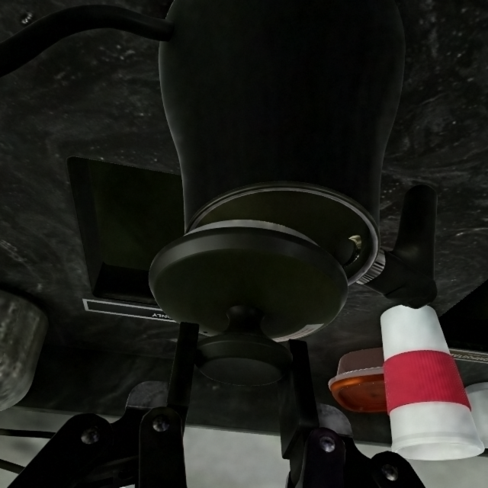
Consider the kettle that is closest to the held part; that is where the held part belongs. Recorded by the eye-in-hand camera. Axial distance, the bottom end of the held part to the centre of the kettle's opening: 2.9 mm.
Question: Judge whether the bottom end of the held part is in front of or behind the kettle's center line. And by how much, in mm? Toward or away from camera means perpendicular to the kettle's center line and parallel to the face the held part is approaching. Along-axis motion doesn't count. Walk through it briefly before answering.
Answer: Leading end at [248, 270], kettle at [280, 255]
Gap along the axis ≈ 2.9 mm
Pushed straight in, it lands at [249, 264]
Its miss has a component of 10.3 px away from the viewer
Scale that way ≈ 1.35 px/mm
Offset = 10.3 / 1.35 = 7.6 mm
Answer: 7.6 mm behind

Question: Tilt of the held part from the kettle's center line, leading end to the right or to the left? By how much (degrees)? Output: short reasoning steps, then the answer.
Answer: Leading end at [248, 270]
30 mm back along its center line: [243, 334]
If it were straight, that would be at [245, 334]
The difference has a component of 1.9 px to the left
At about 2.56 px/mm, that's 1.9 / 2.56 = 0.7 mm
Its back end leans asin(0.7 / 30) = 1° that way, so its leading end points to the right
Answer: 1 degree right

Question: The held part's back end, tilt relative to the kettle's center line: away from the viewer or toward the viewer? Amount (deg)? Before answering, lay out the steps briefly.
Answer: If it were straight, the held part would be seen about 56° from end-on
It's seen about 57° from end-on
Its back end leans 57 - 56 = 1° away from the viewer, so its leading end points toward the viewer
Answer: 1 degree away
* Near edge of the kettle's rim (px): [284, 190]
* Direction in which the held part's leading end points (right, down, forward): [0.07, -0.80, 0.60]
